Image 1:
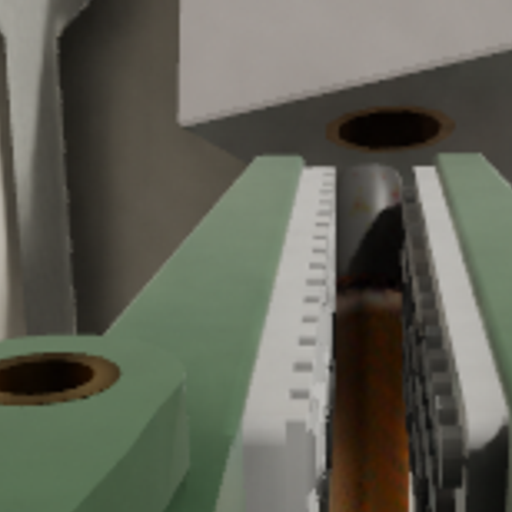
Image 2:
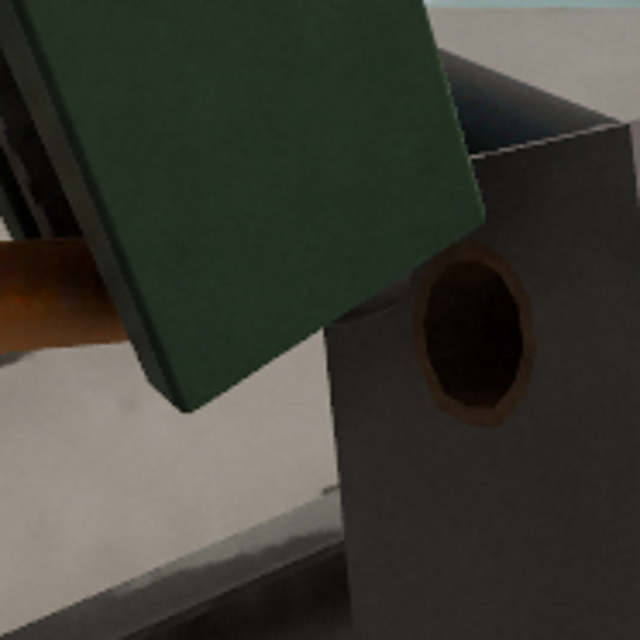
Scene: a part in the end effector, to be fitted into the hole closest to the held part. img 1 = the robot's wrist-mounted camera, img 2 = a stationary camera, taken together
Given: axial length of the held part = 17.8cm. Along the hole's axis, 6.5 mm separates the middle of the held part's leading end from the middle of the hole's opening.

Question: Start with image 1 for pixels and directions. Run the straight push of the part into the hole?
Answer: Not yet. Shift the part 0.24 cm right and 0.44 cm away from the camera. Then guide it straight in.
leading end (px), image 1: (367, 174)
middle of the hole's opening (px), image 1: (389, 130)
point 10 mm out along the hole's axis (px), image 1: (391, 219)
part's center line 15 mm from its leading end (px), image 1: (368, 315)
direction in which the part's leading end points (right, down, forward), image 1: [0.01, -0.98, 0.18]
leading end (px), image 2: (385, 268)
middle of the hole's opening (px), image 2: (471, 335)
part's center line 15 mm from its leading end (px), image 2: (193, 280)
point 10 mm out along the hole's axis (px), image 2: (351, 346)
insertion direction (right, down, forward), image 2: [0.84, -0.03, 0.55]
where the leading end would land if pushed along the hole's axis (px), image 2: (462, 262)
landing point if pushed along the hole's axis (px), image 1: (367, 114)
